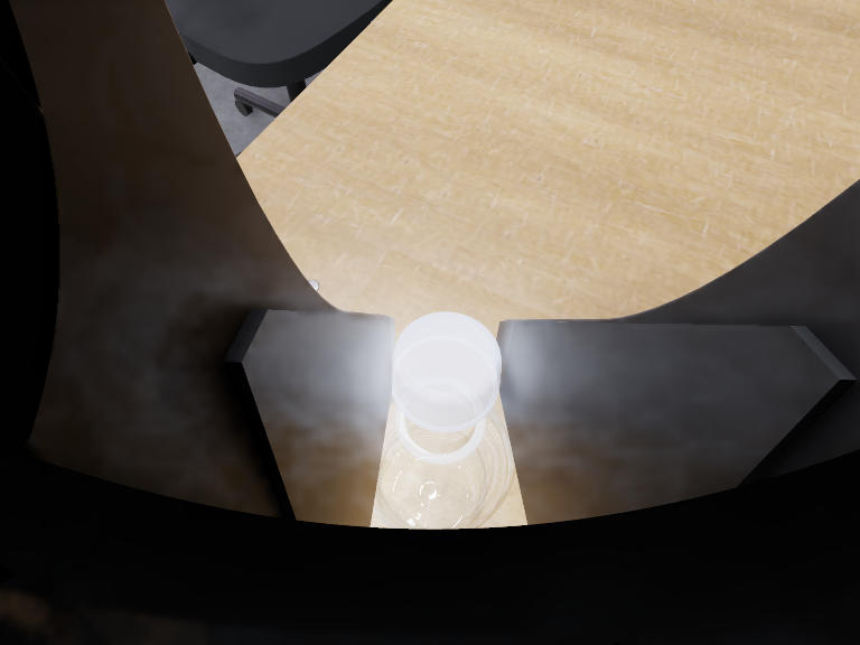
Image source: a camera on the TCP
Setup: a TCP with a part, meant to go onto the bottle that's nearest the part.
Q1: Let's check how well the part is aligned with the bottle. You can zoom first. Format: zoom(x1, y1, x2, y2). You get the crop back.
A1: zoom(310, 270, 560, 520)
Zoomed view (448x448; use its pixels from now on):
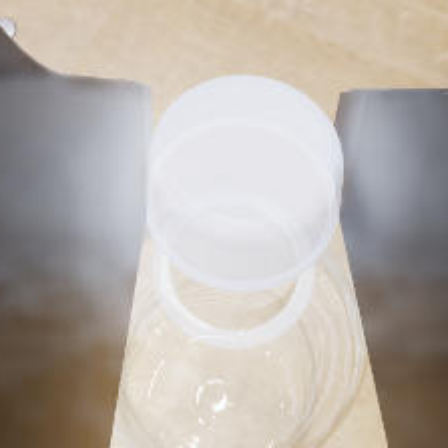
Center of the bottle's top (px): (234, 264)
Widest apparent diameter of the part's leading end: 195 px
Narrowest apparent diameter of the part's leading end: 173 px
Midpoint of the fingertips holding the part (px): (235, 113)
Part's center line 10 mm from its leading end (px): (245, 164)
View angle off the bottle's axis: 17°
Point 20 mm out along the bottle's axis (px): (239, 227)
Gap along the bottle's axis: 34 mm
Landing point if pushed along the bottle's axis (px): (231, 266)
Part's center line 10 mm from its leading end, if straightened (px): (244, 171)
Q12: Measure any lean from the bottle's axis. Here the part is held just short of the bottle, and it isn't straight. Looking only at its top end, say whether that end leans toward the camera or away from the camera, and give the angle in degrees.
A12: Away from the camera, 6°
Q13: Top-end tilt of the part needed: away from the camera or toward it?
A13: The top end needs tilting 6° toward the camera.
